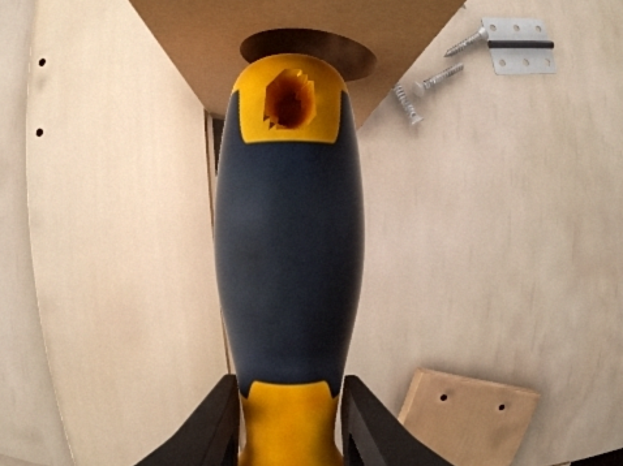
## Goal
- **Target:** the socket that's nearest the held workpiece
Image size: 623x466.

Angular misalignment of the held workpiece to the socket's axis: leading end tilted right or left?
left
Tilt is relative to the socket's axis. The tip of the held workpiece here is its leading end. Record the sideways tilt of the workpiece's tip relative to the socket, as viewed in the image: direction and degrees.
Left, 7°
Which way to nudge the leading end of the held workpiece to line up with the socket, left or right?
right
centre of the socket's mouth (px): (308,59)
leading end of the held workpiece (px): (290,60)
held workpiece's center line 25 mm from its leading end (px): (289,163)
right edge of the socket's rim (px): (378,69)
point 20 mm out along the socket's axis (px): (298,138)
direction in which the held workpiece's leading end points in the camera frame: [0.00, -1.00, -0.03]
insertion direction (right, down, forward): [0.12, -0.99, -0.03]
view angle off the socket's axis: 68°
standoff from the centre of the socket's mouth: 1.0 mm
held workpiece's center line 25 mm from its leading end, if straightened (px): (277,162)
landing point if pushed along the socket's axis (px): (291,57)
